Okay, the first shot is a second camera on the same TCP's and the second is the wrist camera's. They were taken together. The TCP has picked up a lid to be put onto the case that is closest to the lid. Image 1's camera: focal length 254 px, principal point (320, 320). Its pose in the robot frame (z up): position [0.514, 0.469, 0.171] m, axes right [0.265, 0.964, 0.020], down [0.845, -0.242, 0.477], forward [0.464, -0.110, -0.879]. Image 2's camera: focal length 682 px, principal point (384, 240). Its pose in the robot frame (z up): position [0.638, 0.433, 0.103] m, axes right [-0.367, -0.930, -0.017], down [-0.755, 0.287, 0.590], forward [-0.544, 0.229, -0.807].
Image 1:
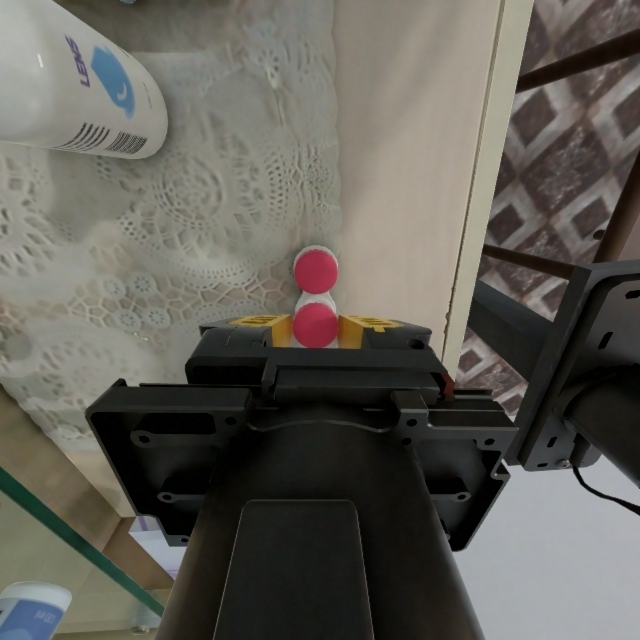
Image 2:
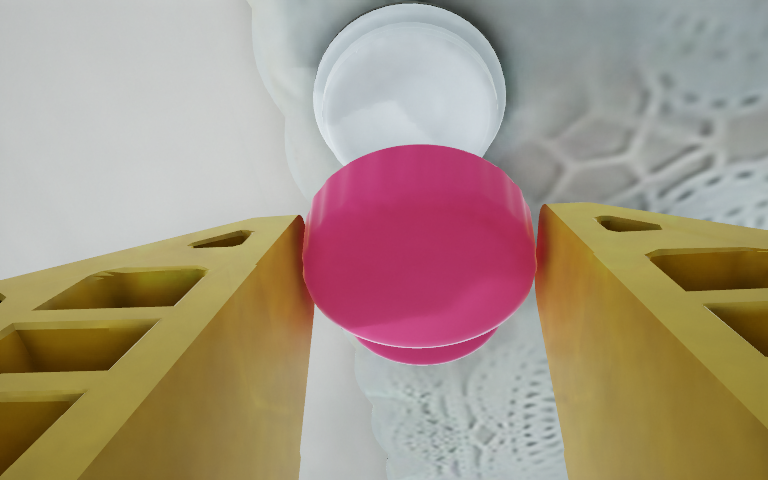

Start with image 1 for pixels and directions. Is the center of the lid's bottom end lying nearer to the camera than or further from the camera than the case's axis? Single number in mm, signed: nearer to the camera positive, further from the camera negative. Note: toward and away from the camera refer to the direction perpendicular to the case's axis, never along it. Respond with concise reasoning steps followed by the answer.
Image 1: leading end at (315, 323), case at (315, 314)
Image 2: leading end at (417, 233), case at (409, 120)
Let g be the gap along the axis, d the offset away from image 1's camera, and s the offset to the right in image 1
s ≈ -0.3 mm
In image 1 it looks 5.7 mm out along the axis: 0.46 g + 0.89 d = 5.7
In image 2 it looks 14.2 mm out along the axis: 0.44 g - 0.9 d + 0.05 s = 14.2
Solving: g = 22.1 mm, d = -5.0 mm
Answer: 5.0
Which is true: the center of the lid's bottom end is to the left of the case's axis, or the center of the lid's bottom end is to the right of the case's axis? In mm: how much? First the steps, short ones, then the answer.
Leading end at (315, 323), case at (315, 314)
Gap along the axis ≈ 22.1 mm
Pushed straight on, it lands at (315, 308)
Its miss has a component of 0.5 px to the left
Scale that way ≈ 1.41 px/mm
Offset = 0.5 / 1.41 = 0.4 mm
Answer: Left, 0.4 mm
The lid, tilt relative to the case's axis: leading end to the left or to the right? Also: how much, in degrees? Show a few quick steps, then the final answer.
Leading end at (315, 323)
10 mm back along its center line: (315, 330)
If it were straight, that would be at (315, 332)
The difference has a component of 0.2 px to the right
At about 1.69 px/mm, that's 0.2 / 1.69 = 0.1 mm
Its back end leans asin(0.1 / 10) = 1° that way, so its leading end points to the left
Answer: Left, 1°
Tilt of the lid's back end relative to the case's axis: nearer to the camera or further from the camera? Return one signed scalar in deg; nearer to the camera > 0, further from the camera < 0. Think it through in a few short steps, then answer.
Leading end at (315, 323)
10 mm back along its center line: (315, 330)
If it were straight, that would be at (315, 332)
The difference has a component of 2.1 px nearer to the camera
At about 1.45 px/mm, that's 2.1 / 1.45 = 1.4 mm
Its back end leans asin(1.4 / 10) = 8° that way, so its leading end points further from the camera
Answer: 8
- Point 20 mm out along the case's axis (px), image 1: (315, 329)
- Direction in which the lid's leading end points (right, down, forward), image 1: [-0.03, -0.35, 0.94]
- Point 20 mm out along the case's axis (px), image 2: (411, 191)
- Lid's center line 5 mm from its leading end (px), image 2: (418, 261)
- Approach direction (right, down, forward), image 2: [0.02, -0.59, 0.81]
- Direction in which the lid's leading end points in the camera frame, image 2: [0.01, -0.70, 0.71]
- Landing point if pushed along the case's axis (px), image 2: (414, 149)
